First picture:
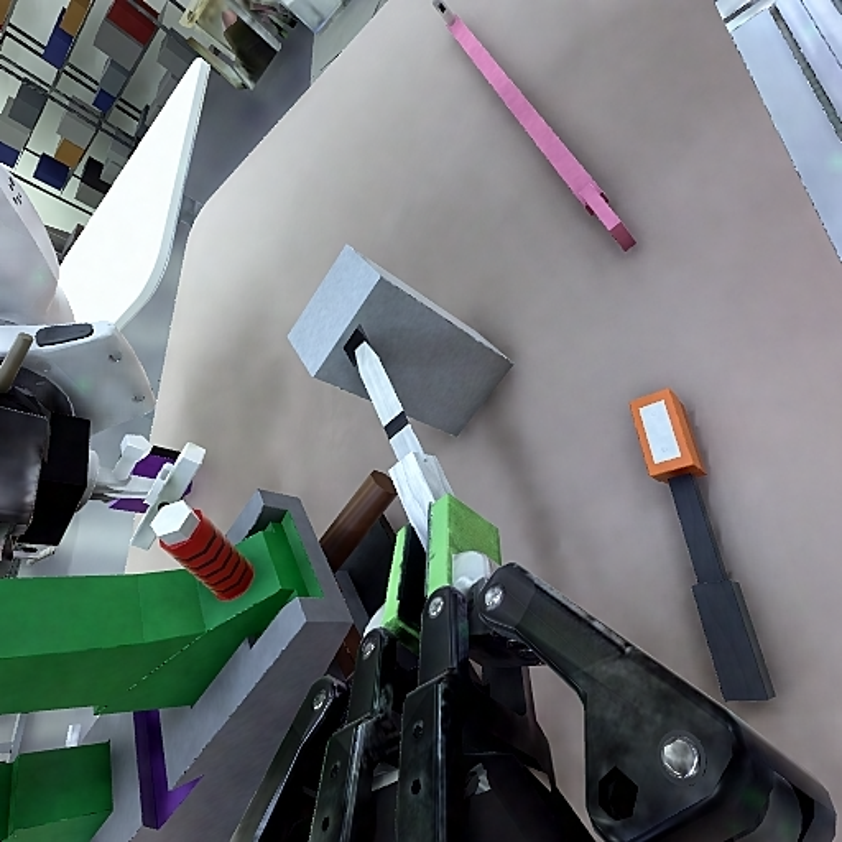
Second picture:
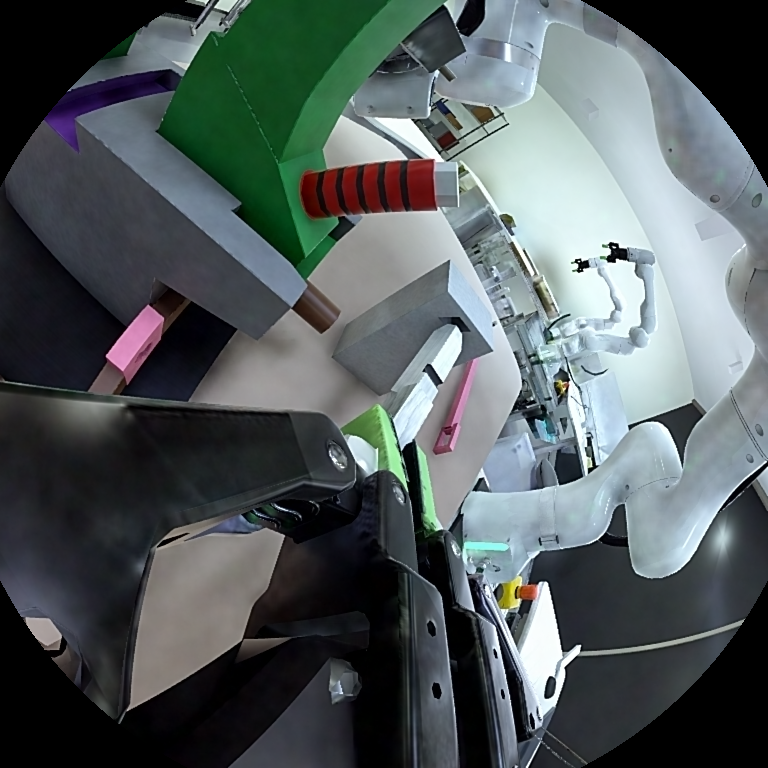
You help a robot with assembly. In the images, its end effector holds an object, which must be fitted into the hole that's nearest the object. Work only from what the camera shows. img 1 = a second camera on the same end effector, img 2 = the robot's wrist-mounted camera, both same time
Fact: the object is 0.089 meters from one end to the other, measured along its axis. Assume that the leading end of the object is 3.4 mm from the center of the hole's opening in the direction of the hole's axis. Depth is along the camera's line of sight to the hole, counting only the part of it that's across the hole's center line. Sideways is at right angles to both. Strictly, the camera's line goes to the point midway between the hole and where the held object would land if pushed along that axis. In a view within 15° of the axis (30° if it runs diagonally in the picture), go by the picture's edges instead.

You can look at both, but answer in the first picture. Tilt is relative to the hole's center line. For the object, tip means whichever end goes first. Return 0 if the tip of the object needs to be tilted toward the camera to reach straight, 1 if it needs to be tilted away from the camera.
1
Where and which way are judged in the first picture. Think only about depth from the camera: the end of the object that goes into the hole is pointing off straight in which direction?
Toward the camera
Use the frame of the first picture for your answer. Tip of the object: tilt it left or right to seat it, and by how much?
Left by 11°
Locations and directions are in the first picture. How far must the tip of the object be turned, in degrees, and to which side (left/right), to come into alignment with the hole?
11 degrees, left
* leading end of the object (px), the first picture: (361, 349)
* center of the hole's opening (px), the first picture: (357, 346)
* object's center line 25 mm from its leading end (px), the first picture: (383, 397)
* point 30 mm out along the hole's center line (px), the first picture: (387, 384)
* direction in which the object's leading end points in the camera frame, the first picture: [-0.39, -0.79, 0.47]
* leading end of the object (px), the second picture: (455, 329)
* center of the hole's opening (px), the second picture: (454, 324)
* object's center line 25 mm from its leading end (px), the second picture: (438, 355)
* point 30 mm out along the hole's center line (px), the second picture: (452, 364)
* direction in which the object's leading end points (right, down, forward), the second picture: [0.49, -0.63, 0.61]
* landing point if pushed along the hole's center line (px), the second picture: (455, 325)
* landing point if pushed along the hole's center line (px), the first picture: (357, 345)
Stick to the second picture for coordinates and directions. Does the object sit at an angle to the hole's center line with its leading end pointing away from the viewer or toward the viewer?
away
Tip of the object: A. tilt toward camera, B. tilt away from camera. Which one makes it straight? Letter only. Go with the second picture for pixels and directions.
A
